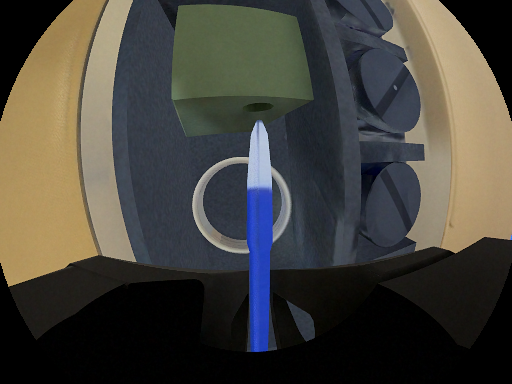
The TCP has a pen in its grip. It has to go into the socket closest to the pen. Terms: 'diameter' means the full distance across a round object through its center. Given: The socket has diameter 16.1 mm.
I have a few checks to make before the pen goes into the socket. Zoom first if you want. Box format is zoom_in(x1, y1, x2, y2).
zoom_in(190, 80, 320, 210)
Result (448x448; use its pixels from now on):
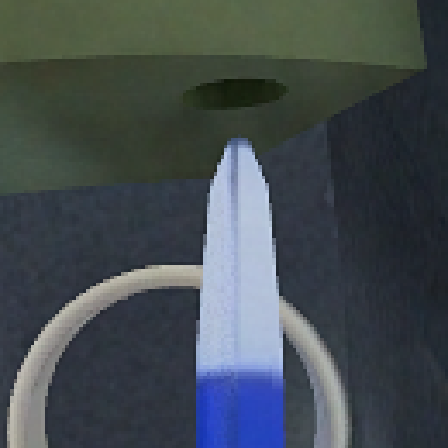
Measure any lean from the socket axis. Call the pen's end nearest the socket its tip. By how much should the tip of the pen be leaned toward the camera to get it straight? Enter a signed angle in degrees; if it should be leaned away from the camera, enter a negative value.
17°
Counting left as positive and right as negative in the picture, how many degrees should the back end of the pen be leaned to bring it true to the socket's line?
-4°
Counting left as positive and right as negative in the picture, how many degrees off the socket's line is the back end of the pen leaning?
4°
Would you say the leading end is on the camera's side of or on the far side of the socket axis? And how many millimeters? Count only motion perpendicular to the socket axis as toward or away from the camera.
Far side, 2.6 mm
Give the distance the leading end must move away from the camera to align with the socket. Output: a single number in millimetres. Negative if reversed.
-2.6
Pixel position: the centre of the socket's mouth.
[233, 95]
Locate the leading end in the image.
[238, 142]
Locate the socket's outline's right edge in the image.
[288, 90]
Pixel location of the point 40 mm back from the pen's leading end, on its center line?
[240, 412]
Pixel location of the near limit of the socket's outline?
[232, 78]
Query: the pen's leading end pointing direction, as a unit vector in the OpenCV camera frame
[0.00, -0.99, 0.11]
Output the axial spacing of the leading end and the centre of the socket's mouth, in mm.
6.7 mm
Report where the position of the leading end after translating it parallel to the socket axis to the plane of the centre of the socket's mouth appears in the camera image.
[234, 99]
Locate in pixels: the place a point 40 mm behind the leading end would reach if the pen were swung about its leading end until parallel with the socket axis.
[262, 405]
